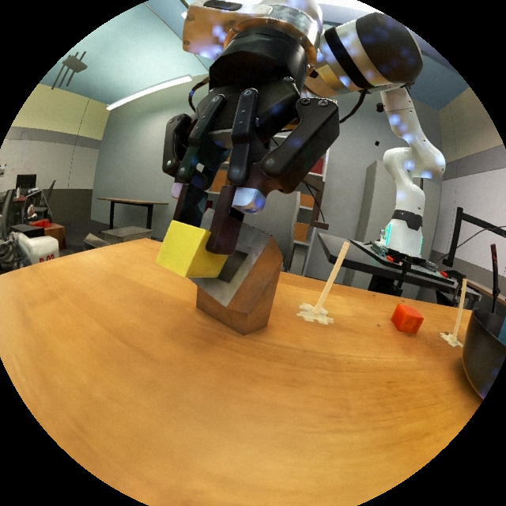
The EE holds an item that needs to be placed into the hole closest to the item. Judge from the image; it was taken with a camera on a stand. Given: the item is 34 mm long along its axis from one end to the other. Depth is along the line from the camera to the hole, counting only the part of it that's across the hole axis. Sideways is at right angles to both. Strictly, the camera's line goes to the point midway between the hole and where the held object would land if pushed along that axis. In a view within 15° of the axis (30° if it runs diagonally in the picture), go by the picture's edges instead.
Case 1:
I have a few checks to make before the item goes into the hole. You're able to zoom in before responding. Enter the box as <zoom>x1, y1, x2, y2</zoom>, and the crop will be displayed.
<zoom>180, 200, 300, 320</zoom>
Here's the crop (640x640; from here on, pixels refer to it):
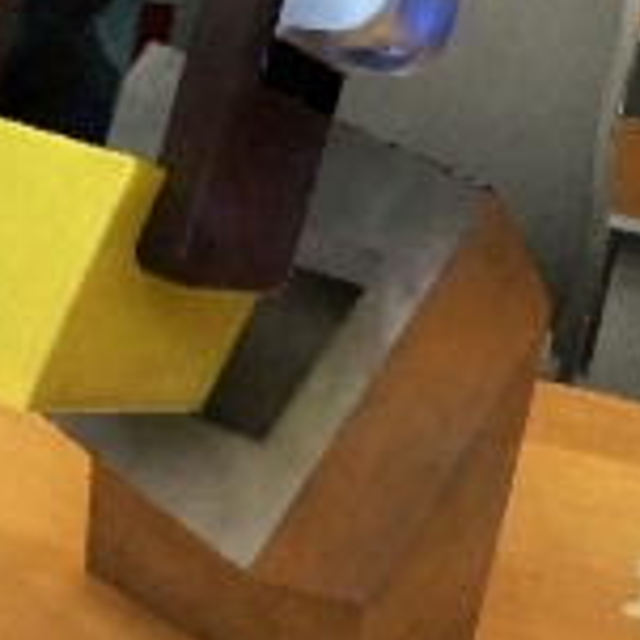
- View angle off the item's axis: 35 degrees
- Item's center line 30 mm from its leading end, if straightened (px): [30, 187]

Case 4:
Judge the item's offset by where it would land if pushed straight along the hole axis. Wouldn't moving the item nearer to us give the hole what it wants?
Yes

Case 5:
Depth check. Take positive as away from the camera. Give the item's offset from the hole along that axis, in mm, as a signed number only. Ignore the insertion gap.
+6.4
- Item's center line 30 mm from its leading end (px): [7, 259]
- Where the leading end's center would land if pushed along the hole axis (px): [190, 308]
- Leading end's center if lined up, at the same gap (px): [206, 297]

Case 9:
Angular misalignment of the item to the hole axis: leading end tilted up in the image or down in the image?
Up

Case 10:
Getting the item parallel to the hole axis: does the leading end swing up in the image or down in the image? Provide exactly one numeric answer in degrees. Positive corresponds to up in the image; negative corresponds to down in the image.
-15
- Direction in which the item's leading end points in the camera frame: [0.37, 0.11, 0.92]
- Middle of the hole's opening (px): [232, 317]
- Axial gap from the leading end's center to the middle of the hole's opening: 7.4 mm
